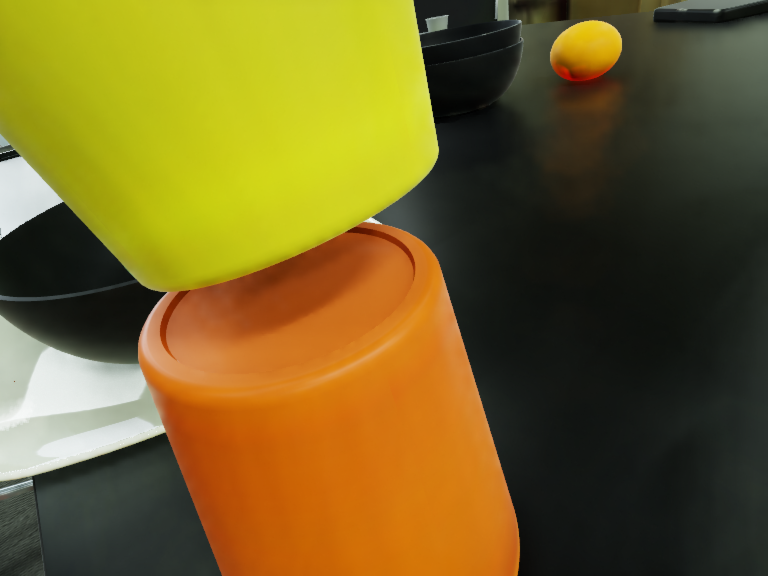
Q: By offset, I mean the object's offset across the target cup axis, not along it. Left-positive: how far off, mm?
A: -4.7 mm
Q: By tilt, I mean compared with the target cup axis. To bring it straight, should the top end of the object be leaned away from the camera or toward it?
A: Lean it 9.4 degrees toward the camera.
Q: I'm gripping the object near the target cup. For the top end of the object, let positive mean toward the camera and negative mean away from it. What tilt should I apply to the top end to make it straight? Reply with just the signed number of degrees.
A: 9.4
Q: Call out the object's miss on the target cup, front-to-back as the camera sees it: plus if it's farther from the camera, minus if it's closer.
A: +4.4 mm
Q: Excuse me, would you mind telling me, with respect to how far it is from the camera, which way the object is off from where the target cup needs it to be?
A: Too far from the camera
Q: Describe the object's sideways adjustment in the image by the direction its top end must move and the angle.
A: Right, 8.6°
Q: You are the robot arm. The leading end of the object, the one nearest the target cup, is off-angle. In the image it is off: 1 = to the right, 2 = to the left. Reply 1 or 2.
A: 1
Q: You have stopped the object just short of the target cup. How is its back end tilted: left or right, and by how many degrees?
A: Left, 8.6°
